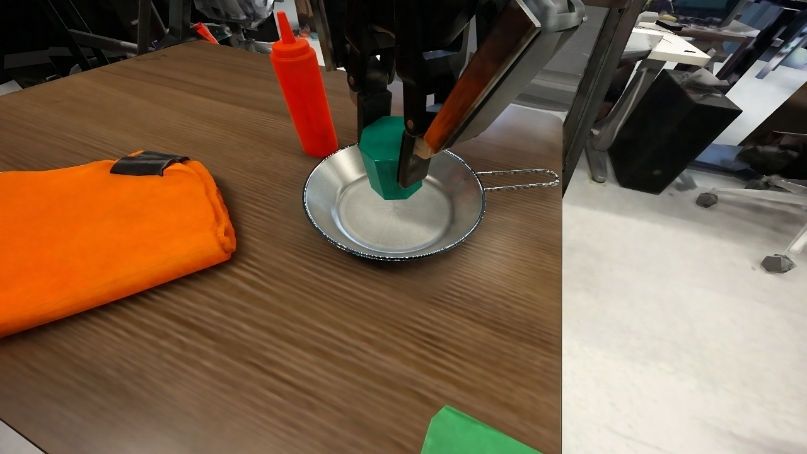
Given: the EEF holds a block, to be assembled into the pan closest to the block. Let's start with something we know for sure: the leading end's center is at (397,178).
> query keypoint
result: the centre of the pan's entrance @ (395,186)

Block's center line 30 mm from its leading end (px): (392,148)
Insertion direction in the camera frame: [-0.05, 0.67, 0.75]
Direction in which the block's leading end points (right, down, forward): [0.09, 0.48, 0.87]
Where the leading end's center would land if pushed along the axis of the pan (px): (396,188)
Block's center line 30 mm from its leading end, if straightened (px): (398,142)
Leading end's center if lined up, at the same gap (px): (395,176)
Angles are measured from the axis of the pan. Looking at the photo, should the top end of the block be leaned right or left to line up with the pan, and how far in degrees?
Right, 8°
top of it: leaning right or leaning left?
left
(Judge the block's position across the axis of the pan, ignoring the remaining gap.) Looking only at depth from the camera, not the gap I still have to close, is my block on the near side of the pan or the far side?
It's on the near side.
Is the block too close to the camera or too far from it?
Too close
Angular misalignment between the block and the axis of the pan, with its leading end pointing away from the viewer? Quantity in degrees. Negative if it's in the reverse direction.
+13
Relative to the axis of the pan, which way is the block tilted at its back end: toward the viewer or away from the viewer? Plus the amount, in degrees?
Toward, 13°
